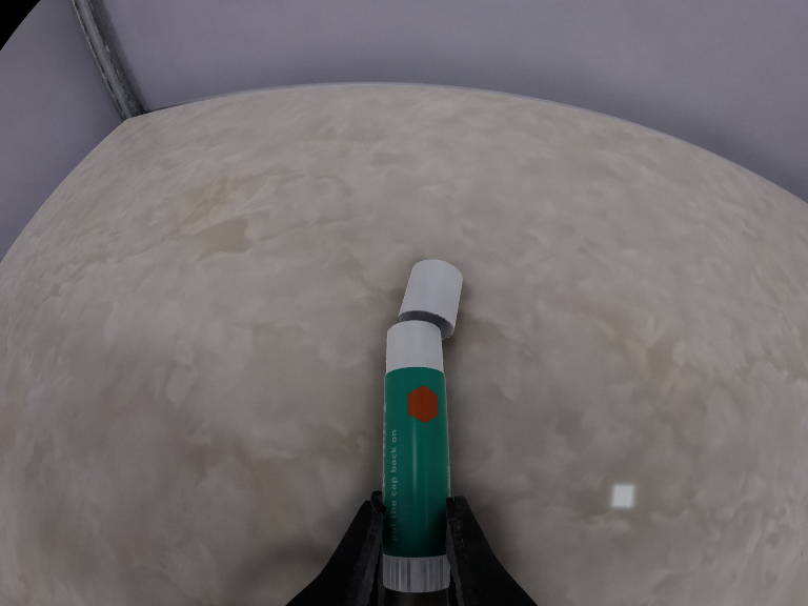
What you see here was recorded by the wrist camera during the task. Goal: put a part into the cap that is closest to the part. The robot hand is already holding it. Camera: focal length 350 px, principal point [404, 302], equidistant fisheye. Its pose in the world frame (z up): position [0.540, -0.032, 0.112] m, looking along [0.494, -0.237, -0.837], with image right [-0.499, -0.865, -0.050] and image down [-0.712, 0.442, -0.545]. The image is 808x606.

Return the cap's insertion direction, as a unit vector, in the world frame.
[0.73, -0.69, 0.00]

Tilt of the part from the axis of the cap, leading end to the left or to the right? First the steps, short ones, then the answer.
Leading end at [414, 333]
50 mm back along its center line: [416, 488]
If it were straight, that would be at [374, 483]
The difference has a component of 41.7 px to the right
At about 3.54 px/mm, that's 41.7 / 3.54 = 11.8 mm
Its back end leans asin(11.8 / 50) = 14° that way, so its leading end points to the left
So: Left

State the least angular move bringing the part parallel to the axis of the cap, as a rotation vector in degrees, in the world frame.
[0, 0, -14]
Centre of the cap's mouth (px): [425, 326]
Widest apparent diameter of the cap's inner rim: 54 px
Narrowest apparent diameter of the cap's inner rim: 26 px
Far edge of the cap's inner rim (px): [422, 338]
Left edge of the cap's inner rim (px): [398, 319]
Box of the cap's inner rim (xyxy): [399, 311, 452, 339]
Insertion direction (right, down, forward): [0.23, -0.82, 0.52]
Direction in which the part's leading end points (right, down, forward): [0.00, -0.84, 0.54]
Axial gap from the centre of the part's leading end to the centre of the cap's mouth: 3.3 mm
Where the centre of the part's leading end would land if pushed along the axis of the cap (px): [416, 324]
